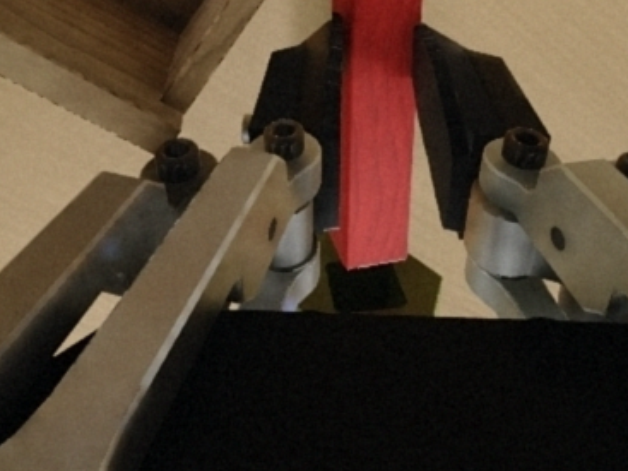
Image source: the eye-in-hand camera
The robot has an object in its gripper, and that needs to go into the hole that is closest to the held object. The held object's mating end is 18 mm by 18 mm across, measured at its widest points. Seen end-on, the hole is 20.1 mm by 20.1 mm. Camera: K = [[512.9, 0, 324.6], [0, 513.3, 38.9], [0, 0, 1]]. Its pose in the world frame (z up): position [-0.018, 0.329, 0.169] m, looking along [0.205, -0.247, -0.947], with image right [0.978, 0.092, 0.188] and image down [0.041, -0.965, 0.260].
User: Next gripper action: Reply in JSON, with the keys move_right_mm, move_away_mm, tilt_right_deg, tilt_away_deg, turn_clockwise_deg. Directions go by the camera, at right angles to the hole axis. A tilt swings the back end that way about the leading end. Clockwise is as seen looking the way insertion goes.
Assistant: {"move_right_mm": -0.1, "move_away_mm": 0.1, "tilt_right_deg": 1, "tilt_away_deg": -1, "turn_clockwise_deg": 6}

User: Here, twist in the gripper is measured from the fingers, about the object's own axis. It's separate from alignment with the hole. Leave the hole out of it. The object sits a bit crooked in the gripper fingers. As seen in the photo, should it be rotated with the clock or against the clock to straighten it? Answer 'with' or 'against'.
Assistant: with

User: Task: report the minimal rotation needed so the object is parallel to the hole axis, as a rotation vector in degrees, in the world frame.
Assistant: [1, 0, 0]

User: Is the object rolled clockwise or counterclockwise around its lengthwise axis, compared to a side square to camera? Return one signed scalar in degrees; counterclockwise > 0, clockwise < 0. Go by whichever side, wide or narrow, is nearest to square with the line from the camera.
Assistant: 21

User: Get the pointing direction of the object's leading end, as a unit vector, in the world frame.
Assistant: [0.08, -1.00, 0.02]
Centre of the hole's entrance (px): (364,283)
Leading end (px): (366,246)
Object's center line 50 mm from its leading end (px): (372,75)
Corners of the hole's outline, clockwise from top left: (323,262), (389,256), (409,306), (335,314)
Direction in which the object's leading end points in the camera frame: [-0.01, 0.97, 0.25]
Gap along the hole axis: 12.1 mm
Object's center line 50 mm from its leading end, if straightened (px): (375,76)
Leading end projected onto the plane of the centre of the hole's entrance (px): (364,283)
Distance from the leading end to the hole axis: 0.1 mm
